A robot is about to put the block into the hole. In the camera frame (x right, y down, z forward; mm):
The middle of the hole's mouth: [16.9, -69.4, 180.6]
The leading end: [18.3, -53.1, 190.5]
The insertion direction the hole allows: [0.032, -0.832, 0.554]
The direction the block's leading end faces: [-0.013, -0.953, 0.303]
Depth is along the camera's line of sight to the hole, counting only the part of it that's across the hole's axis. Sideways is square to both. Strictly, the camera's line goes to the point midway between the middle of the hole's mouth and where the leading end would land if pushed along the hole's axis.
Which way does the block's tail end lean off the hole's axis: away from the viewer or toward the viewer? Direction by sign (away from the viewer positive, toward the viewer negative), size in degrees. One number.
16.2
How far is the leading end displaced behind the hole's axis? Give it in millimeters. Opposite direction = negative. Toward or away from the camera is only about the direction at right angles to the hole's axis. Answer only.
17
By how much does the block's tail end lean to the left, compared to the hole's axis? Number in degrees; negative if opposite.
-0.8
